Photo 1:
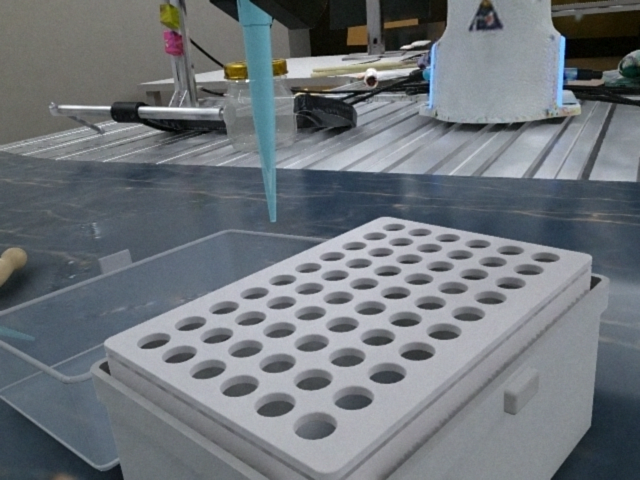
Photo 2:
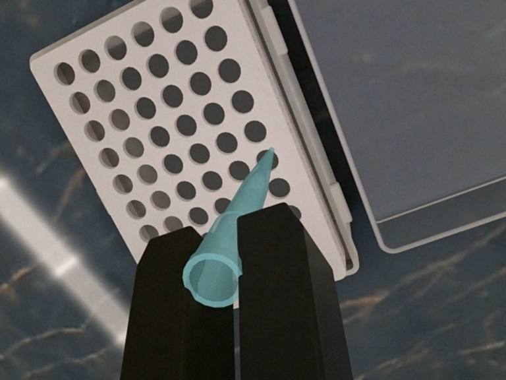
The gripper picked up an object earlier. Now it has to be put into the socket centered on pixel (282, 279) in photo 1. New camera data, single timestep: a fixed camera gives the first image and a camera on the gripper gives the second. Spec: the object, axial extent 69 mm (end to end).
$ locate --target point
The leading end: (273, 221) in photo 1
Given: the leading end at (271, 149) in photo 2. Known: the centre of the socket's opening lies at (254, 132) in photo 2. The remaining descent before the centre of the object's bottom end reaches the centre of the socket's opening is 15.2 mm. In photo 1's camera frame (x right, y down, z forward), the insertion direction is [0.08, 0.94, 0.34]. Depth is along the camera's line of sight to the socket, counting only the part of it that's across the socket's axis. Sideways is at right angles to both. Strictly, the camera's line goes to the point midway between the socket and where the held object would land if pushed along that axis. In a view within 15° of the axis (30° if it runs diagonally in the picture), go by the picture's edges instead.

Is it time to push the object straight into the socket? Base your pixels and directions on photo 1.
Not yet. Move the object 7.6 mm towards the camera. Then push it straight in.
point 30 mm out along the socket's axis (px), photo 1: (271, 176)
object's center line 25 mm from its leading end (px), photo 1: (265, 133)
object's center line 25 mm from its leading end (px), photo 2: (258, 178)
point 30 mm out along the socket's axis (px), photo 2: (236, 157)
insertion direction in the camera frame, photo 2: [0.16, -0.34, 0.93]
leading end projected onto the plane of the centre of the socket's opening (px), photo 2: (277, 137)
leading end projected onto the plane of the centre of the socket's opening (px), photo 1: (278, 270)
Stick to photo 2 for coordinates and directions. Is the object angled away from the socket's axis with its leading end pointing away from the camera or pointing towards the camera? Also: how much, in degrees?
1° towards
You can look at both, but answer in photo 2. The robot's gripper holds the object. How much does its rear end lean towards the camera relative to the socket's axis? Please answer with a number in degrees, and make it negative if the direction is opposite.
-1
